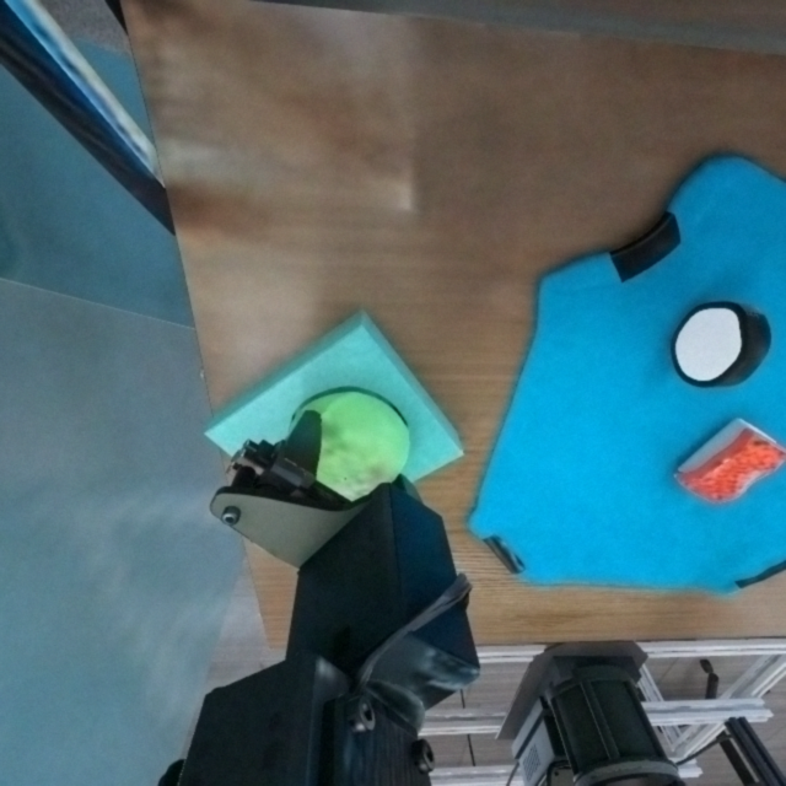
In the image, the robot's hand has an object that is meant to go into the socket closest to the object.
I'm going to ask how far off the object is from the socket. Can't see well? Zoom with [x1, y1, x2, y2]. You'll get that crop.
[260, 350, 460, 550]
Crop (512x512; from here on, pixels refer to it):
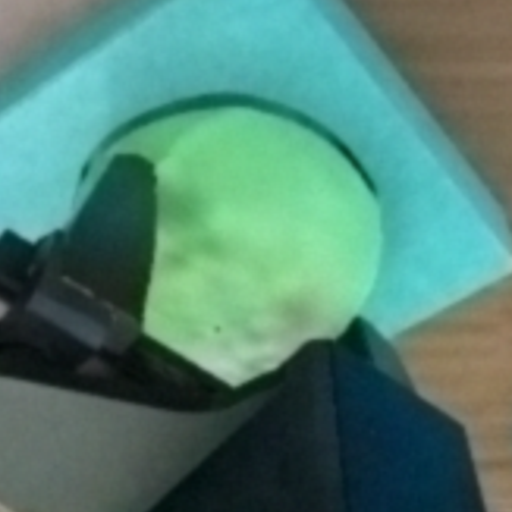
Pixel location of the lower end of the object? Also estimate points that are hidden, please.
(226, 236)
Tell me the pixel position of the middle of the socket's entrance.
(224, 229)
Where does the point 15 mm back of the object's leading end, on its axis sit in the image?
(220, 284)
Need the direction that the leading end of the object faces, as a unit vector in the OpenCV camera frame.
[-0.02, -0.51, 0.86]
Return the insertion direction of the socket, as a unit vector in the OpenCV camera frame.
[-0.04, -0.51, 0.86]
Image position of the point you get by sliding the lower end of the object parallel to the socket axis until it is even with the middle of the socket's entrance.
(228, 216)
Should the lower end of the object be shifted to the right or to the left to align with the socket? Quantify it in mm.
0.6 mm left
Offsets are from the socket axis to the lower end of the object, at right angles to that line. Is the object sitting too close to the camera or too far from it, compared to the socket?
Too close
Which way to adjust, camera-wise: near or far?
Far.
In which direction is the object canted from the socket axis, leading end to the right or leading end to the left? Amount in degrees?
1.2° right
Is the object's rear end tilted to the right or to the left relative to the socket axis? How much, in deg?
1.2° left
